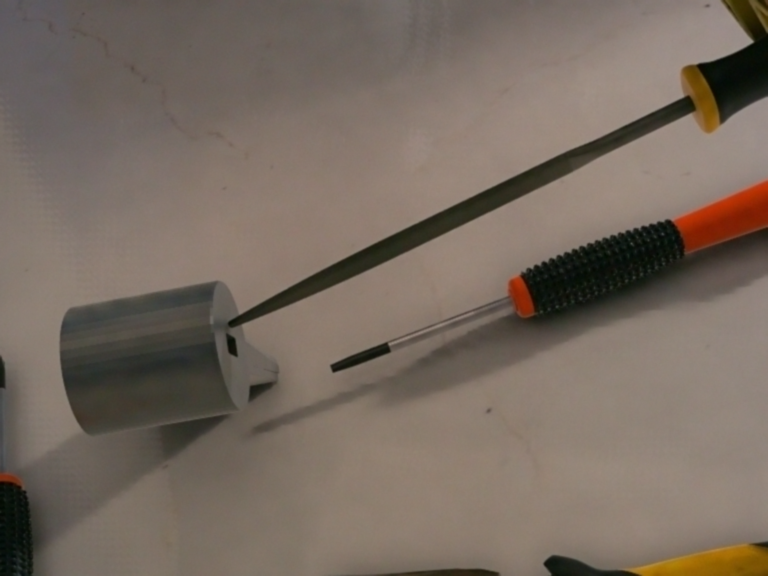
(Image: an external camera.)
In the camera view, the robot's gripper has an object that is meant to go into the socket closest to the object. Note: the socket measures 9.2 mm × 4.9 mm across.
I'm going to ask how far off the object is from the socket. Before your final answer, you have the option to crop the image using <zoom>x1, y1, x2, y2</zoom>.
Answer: <zoom>190, 250, 340, 400</zoom>
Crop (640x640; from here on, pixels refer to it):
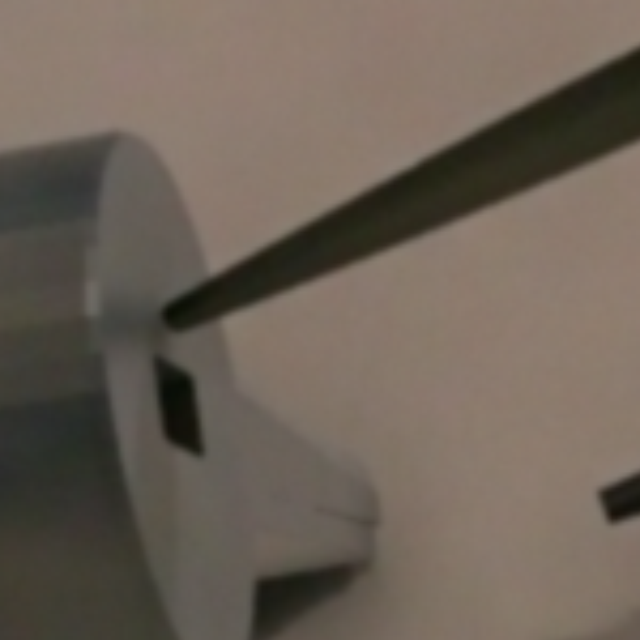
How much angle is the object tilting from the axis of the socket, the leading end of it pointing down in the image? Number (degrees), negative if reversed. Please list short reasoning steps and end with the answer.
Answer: Leading end at (167, 321)
20 mm back along its center line: (498, 163)
If it were straight, that would be at (529, 257)
The difference has a component of 97.9 px up in the image
At about 18.72 px/mm, that's 97.9 / 18.72 = 5.2 mm
Its back end leans asin(5.2 / 20) = 15° that way, so its leading end points down in the image
=> 15
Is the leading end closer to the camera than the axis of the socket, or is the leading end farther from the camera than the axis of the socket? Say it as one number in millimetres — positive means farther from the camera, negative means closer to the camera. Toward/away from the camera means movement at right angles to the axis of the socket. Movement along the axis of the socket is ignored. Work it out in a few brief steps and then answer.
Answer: Leading end at (167, 321), socket at (178, 407)
Gap along the axis ≈ 0.3 mm
Pushed straight in, it lands at (161, 322)
Its miss has a component of 2.4 px closer to the camera
Scale that way ≈ 4.2 px/mm
Offset = 2.4 / 4.2 = 0.6 mm
=> -0.6
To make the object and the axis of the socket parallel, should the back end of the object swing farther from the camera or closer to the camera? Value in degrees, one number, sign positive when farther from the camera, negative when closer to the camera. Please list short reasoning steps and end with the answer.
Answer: If it were straight, the object would be seen about 77° from end-on
It's seen about 77° from end-on
Its back end leans 77 - 77 = 0°
=> 0
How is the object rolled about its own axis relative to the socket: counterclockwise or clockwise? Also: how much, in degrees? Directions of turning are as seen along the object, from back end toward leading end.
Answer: clockwise, 13°
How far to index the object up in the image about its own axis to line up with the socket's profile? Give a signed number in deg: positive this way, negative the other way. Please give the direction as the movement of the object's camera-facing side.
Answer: -13
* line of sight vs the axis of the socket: 77°
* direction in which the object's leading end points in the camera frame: [-0.90, 0.43, 0.11]
